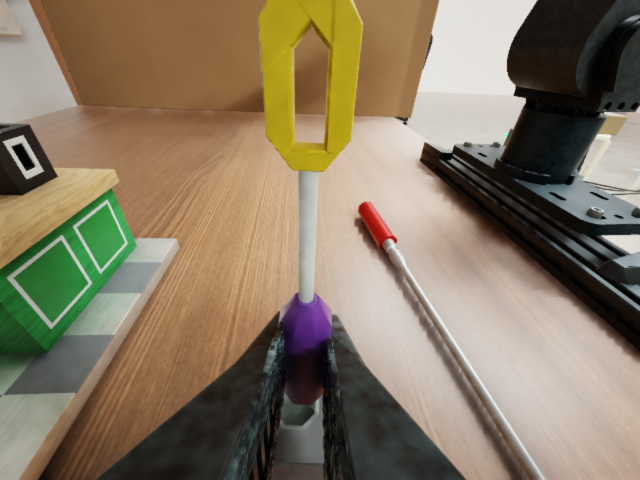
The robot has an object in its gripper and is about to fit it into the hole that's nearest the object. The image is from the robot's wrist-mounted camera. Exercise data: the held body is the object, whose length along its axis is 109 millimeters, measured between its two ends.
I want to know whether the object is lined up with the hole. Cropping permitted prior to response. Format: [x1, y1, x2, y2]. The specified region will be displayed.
[170, 280, 370, 480]
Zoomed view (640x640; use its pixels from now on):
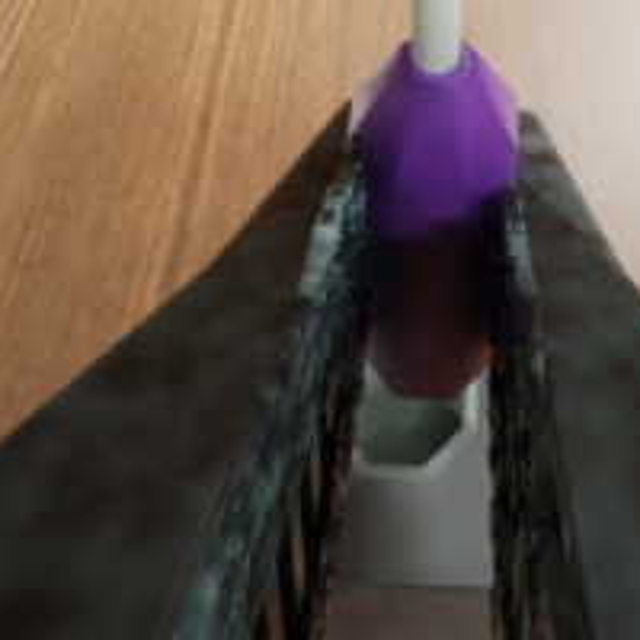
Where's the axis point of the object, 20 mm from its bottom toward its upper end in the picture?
[431, 235]
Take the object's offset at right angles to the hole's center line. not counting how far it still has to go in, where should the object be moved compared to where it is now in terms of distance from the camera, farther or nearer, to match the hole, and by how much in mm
farther, 1.9 mm
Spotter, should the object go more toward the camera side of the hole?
No
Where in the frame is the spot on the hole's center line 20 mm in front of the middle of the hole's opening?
[401, 312]
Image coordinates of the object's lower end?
[429, 337]
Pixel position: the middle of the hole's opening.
[402, 392]
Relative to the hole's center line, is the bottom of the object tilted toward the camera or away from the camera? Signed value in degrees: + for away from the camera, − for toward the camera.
-1
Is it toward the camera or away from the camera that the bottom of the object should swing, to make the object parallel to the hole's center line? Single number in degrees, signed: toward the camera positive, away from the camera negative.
-1
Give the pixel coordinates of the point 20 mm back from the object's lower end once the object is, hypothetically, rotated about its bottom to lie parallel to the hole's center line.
[432, 239]
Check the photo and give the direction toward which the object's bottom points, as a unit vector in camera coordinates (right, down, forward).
[-0.04, 0.83, 0.56]
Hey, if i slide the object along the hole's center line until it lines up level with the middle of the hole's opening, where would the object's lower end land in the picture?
[427, 407]
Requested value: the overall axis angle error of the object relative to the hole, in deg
1
